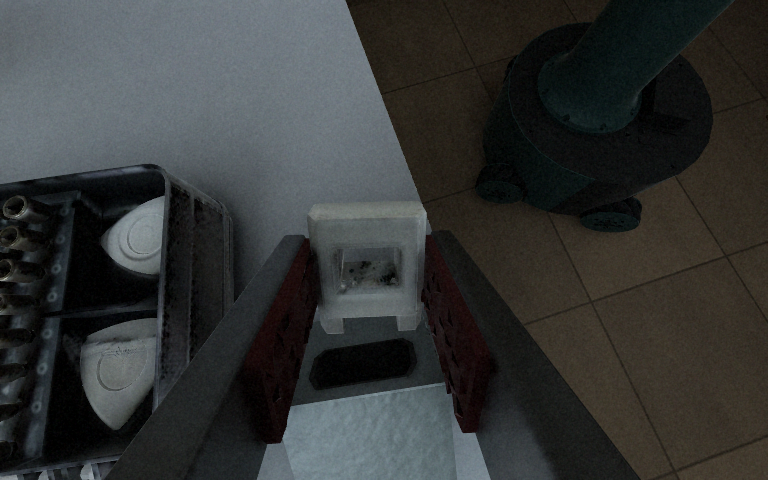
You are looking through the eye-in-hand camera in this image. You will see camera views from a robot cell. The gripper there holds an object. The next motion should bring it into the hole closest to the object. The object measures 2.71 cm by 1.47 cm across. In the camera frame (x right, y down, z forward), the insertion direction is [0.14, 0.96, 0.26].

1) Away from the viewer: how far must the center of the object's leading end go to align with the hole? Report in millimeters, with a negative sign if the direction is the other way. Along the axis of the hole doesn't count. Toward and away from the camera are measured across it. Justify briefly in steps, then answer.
Leading end at [371, 322], hole at [363, 361]
Gap along the axis ≈ 13.4 mm
Pushed straight in, it lands at [378, 363]
Its miss has a component of 4.7 px toward the viewer
Scale that way ≈ 2.23 px/mm
Offset = 4.7 / 2.23 = 2.1 mm
Answer: 2.1
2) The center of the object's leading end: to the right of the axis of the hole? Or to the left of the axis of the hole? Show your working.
Leading end at [371, 322], hole at [363, 361]
Gap along the axis ≈ 13.4 mm
Pushed straight in, it lands at [378, 363]
Its miss has a component of 14.4 px to the right
Scale that way ≈ 3.43 px/mm
Offset = 14.4 / 3.43 = 4.2 mm
Answer: right
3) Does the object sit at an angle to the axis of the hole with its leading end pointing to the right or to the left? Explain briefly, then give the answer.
Leading end at [371, 322]
30 mm back along its center line: [367, 220]
If it were straight, that would be at [353, 217]
The difference has a component of 11.9 px to the right
At about 4.08 px/mm, that's 11.9 / 4.08 = 2.9 mm
Its tail end leans asin(2.9 / 30) = 6° that way, so its leading end points to the left
Answer: left
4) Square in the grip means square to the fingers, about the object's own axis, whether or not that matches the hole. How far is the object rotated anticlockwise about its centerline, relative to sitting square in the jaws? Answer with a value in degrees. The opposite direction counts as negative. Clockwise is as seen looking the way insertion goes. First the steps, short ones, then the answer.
Across its leading end, its midline runs from [324, 324] to [418, 320]
Square in the fingers, that would run from [324, 324] to [418, 320]
So it's rolled about 0°
Answer: 0
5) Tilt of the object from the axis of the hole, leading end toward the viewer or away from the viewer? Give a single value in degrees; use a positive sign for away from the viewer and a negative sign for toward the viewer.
9
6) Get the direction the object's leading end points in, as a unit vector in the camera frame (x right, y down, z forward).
[0.02, 0.92, 0.39]
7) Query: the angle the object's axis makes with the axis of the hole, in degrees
10°
